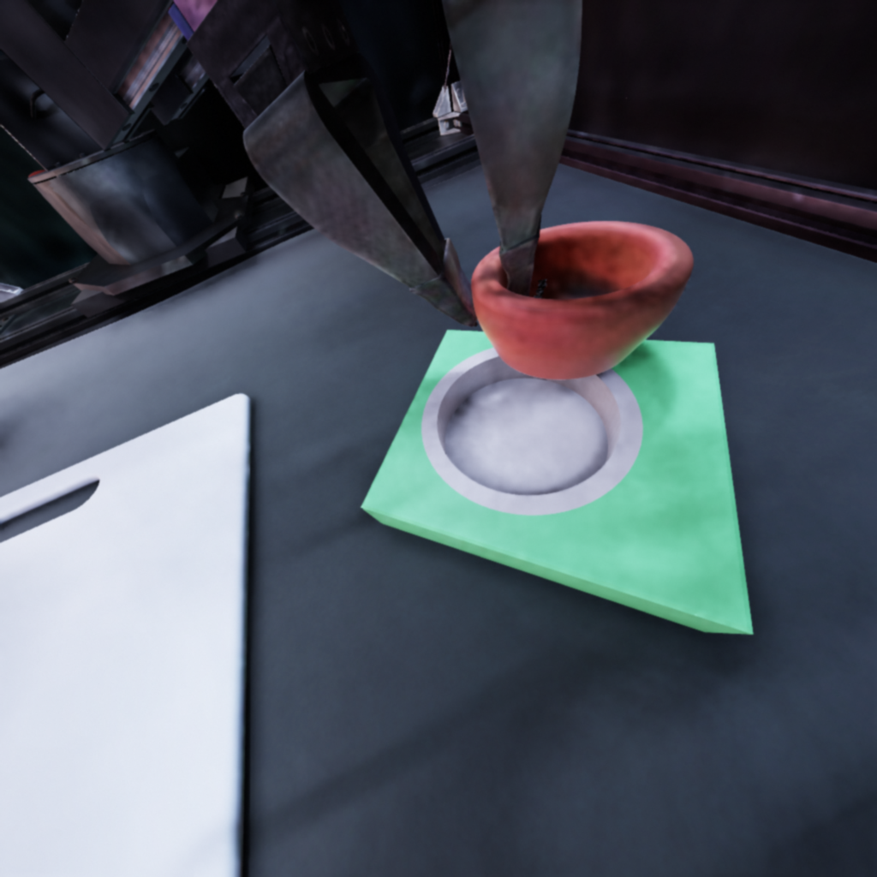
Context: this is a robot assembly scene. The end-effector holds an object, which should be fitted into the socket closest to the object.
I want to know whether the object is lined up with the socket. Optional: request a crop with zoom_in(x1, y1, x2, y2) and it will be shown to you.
zoom_in(320, 210, 750, 640)
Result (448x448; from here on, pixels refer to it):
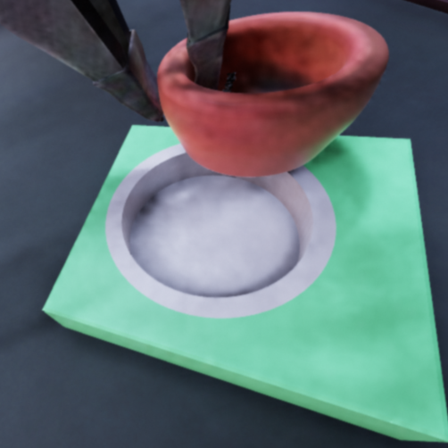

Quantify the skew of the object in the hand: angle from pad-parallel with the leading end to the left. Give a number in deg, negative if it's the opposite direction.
14

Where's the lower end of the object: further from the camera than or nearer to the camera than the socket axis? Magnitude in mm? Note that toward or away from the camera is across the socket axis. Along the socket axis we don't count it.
Further, 32.9 mm

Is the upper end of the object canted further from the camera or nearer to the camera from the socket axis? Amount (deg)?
Further, 6°

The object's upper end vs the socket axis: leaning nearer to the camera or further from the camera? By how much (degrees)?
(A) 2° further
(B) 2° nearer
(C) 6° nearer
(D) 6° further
D
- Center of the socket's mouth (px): [209, 211]
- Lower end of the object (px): [249, 135]
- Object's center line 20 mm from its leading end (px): [256, 87]
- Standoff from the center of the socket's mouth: 10.0 mm
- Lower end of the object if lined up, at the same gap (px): [210, 195]
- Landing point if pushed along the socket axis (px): [246, 153]
